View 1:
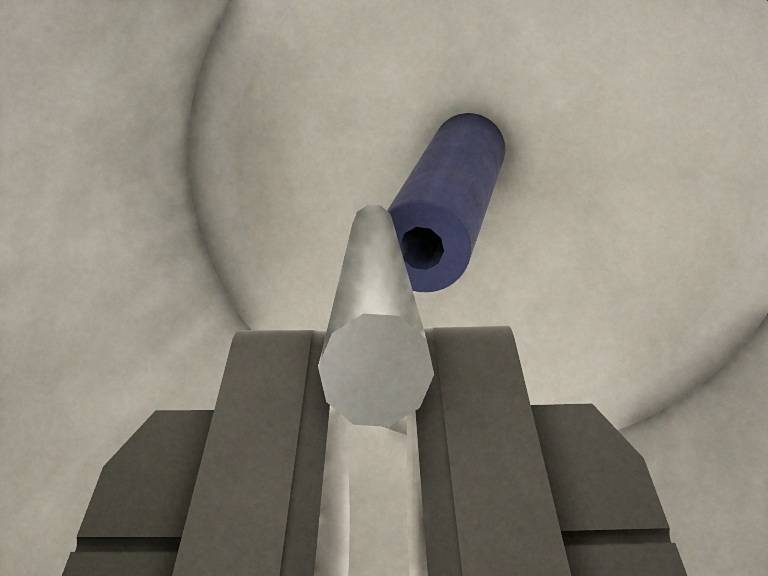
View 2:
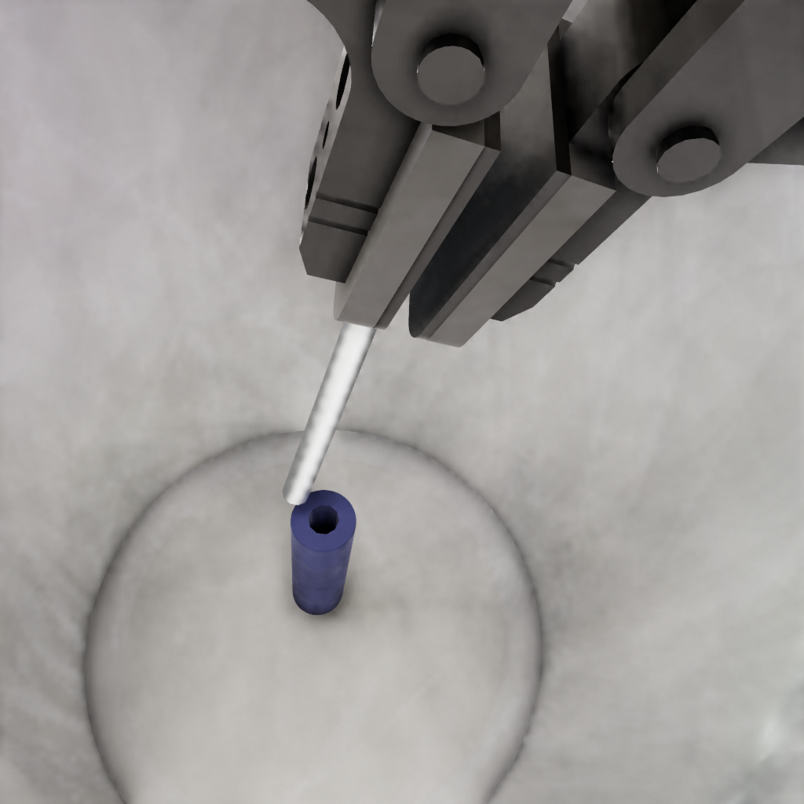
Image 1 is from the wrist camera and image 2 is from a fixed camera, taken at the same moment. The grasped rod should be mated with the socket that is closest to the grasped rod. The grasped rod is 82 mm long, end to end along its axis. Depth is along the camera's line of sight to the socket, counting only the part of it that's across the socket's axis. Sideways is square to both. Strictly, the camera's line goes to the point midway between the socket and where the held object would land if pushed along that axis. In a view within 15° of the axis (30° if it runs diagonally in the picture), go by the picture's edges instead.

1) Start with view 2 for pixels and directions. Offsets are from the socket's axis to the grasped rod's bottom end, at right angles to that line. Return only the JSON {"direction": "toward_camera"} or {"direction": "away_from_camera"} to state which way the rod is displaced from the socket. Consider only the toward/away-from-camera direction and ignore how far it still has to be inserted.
{"direction": "away_from_camera"}
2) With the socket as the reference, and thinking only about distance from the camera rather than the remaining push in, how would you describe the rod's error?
Further from the camera than the target
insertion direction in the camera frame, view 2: [-0.13, 0.53, 0.84]
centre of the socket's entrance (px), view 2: (323, 519)
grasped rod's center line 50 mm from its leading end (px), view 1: (374, 277)
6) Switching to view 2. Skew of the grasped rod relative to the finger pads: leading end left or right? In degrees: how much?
left, 1°
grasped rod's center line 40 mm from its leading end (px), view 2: (350, 352)
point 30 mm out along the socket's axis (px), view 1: (374, 347)
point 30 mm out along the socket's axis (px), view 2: (329, 454)
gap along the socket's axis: 0.30 cm
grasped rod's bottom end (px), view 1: (372, 225)
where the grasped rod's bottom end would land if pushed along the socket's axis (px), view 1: (377, 217)
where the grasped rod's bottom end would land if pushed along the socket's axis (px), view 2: (295, 499)
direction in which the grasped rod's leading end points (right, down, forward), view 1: [-0.02, -0.16, 0.99]
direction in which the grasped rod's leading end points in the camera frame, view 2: [-0.34, 0.71, 0.61]
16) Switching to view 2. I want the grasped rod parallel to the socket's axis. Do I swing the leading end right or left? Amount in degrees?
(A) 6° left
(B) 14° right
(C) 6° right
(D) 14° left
B
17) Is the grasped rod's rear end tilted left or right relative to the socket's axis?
right
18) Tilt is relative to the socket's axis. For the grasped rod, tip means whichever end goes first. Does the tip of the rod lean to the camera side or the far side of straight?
It leans to the camera side, by 16°.
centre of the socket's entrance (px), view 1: (421, 248)
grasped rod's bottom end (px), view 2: (295, 494)
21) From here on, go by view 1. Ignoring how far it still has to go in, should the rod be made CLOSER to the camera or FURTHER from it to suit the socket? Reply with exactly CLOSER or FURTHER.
FURTHER
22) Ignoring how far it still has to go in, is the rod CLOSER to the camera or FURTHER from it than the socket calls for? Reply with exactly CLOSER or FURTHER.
CLOSER
